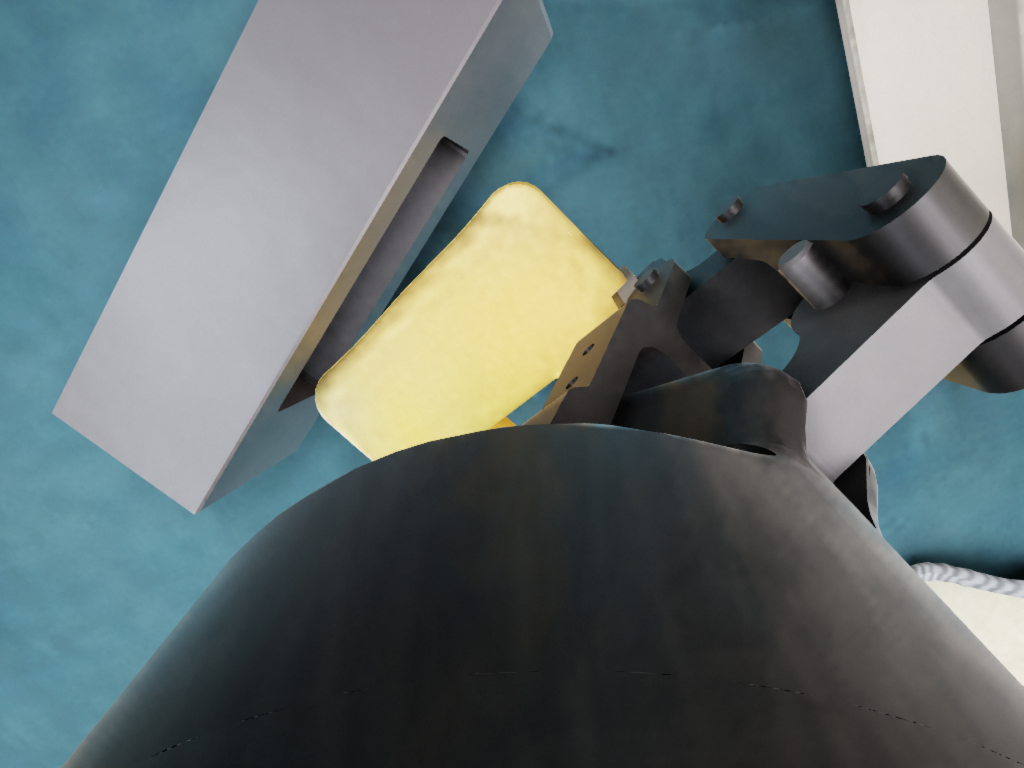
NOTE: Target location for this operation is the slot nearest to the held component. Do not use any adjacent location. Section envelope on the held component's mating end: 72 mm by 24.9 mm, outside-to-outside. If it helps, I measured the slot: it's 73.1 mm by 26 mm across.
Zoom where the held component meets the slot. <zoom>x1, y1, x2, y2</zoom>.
<zoom>190, 0, 700, 510</zoom>
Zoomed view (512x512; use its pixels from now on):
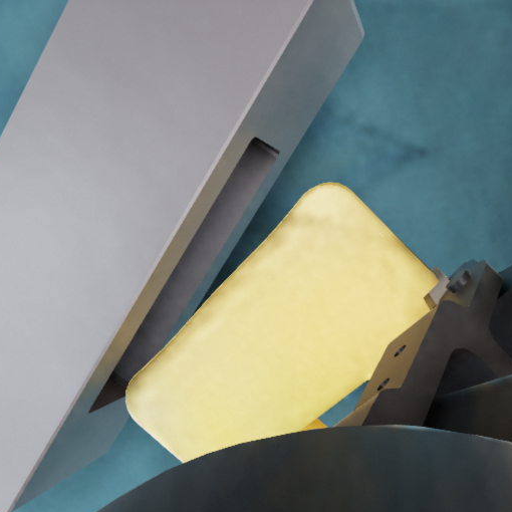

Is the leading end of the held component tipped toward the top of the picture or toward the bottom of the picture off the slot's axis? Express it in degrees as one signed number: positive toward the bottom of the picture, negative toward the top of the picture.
-8

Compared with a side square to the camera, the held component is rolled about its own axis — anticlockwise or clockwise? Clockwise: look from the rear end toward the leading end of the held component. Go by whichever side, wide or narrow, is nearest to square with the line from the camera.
anticlockwise

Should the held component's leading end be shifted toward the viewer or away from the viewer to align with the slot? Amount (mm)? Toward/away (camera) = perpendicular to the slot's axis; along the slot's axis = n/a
away, 0.2 mm

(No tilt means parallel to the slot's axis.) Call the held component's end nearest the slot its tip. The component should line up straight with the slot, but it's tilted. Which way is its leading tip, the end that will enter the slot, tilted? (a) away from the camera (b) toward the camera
b

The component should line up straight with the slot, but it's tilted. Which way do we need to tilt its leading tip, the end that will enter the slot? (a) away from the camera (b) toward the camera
a
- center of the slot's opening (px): (185, 280)
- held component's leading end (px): (221, 282)
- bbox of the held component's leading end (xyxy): [118, 178, 318, 392]
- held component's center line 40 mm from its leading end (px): (342, 396)
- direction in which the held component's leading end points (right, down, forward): [-0.72, -0.67, -0.17]
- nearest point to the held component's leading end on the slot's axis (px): (210, 298)
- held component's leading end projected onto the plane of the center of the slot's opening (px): (196, 265)
